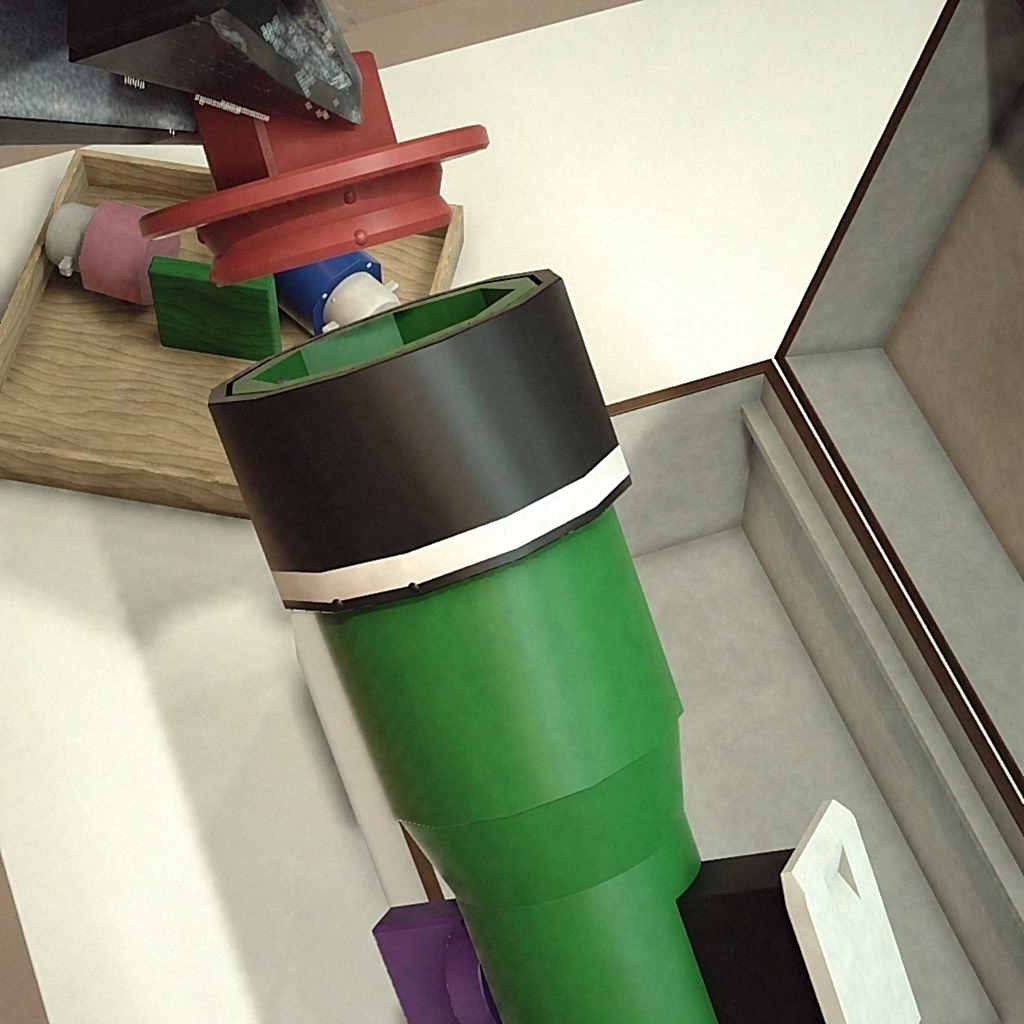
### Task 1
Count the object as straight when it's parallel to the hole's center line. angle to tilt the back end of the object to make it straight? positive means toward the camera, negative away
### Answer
+4°
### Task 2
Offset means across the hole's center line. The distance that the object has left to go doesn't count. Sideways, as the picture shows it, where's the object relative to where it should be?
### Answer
Too far left
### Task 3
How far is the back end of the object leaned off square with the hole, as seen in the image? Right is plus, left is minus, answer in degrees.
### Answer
4°
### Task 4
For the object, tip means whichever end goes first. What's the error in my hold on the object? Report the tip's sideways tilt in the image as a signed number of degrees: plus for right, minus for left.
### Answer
-4°
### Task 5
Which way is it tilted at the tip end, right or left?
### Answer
left
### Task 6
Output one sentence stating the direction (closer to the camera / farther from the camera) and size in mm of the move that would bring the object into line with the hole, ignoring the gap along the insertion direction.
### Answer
Move it 2.2 mm closer to the camera.
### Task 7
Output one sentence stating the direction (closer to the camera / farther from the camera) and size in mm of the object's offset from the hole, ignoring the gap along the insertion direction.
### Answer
The object is 2.2 mm farther from the camera.
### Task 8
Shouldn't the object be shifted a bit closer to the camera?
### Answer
Yes
